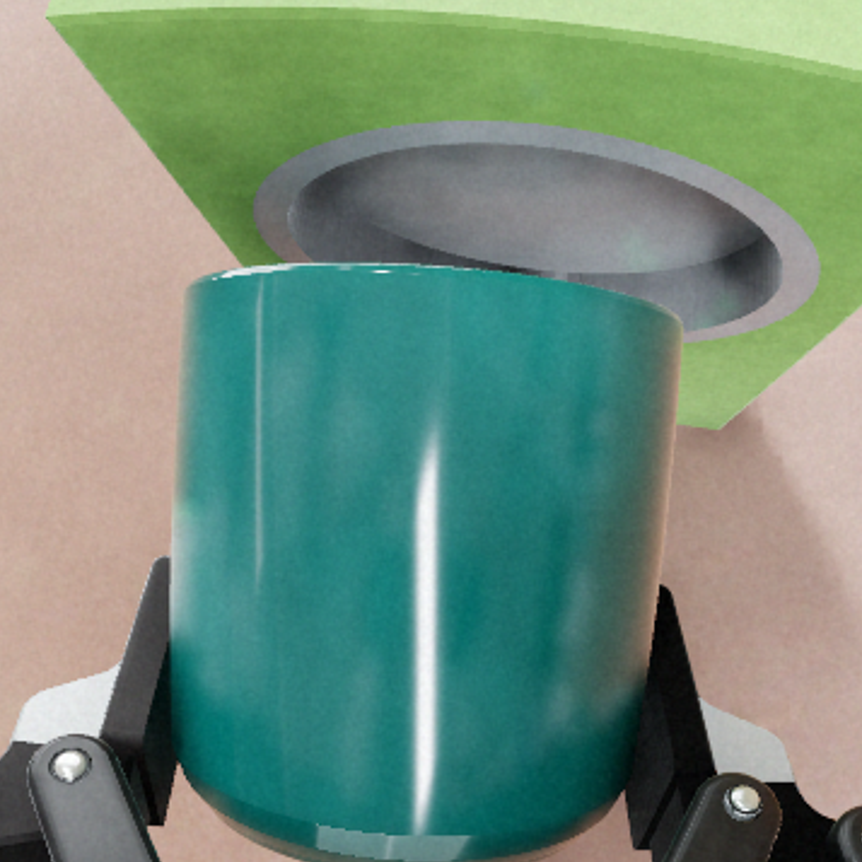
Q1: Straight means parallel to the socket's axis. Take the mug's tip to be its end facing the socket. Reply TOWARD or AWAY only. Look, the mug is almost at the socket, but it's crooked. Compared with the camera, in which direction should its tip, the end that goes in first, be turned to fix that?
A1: AWAY
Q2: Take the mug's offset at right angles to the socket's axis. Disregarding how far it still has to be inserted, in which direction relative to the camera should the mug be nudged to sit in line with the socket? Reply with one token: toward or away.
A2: away
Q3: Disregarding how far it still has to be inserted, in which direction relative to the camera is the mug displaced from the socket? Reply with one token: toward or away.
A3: toward
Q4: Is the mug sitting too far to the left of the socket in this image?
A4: Yes
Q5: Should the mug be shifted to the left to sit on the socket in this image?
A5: No
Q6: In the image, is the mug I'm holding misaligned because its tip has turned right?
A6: No
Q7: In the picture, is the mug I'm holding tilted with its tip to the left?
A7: Yes
